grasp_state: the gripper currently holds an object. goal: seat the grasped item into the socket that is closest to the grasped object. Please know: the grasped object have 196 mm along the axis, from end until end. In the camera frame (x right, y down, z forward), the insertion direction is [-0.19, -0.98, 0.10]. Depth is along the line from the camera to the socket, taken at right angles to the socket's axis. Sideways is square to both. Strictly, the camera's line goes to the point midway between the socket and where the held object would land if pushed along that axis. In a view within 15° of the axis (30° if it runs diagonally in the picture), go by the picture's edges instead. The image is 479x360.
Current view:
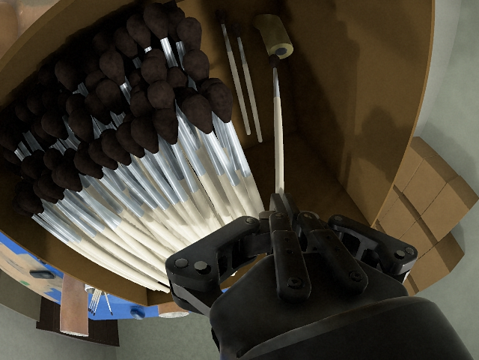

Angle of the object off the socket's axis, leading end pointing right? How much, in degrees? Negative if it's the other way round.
9.9

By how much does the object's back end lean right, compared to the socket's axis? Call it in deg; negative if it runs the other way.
-9.9

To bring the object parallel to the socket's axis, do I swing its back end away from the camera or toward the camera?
Away

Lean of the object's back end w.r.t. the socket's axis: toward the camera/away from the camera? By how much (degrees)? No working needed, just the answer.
Toward, 9.6°
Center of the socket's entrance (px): (281, 51)
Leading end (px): (273, 55)
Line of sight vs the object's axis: 45.0°
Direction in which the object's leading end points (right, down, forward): [0.03, -0.98, 0.19]
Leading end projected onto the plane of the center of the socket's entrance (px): (272, 53)
